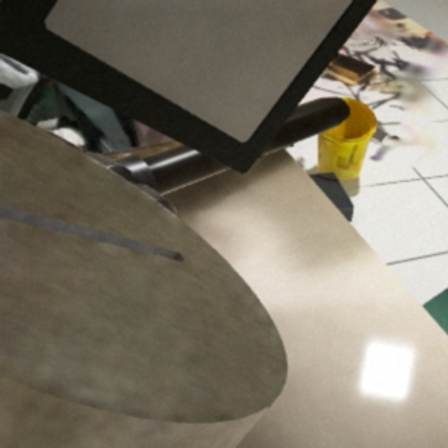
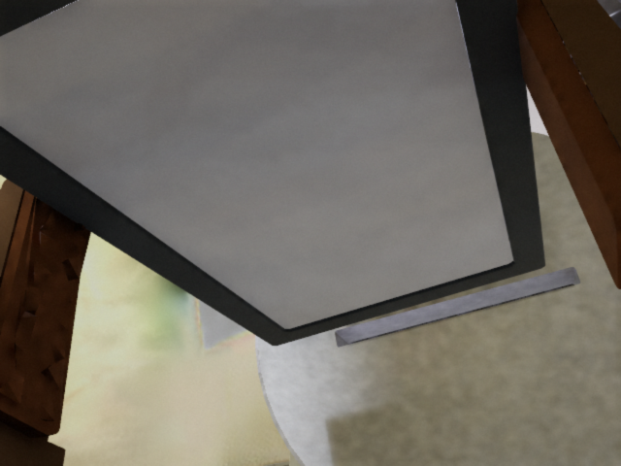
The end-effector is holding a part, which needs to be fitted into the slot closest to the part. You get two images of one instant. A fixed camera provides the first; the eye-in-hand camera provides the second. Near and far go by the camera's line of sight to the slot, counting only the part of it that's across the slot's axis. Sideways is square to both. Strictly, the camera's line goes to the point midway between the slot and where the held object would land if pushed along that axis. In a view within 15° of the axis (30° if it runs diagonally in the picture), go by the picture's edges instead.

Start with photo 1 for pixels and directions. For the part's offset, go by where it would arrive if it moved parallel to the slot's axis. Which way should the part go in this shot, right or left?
It should go right.

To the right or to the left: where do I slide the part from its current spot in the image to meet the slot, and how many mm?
To the right, 2.2 mm

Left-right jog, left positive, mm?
-2.2 mm

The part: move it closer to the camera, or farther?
Farther
